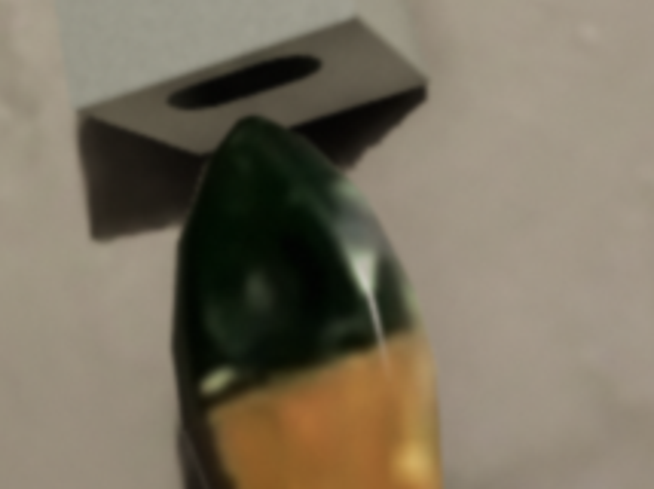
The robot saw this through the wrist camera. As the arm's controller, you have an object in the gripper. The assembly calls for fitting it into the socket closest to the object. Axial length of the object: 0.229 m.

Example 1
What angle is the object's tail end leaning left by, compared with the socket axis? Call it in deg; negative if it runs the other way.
0

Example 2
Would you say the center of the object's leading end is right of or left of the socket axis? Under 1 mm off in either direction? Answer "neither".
neither

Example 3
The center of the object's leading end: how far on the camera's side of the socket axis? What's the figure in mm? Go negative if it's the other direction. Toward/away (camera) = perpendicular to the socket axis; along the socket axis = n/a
+2.6

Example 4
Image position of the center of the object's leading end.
(249, 119)

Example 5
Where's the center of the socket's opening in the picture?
(244, 83)

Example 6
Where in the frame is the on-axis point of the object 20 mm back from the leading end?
(277, 249)

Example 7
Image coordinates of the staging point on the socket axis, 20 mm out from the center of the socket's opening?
(271, 208)

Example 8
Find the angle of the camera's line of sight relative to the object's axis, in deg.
75

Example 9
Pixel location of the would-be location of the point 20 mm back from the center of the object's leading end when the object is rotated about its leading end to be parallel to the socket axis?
(278, 249)

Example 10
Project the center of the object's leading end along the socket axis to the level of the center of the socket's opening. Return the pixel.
(241, 79)

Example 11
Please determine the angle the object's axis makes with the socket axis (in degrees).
1
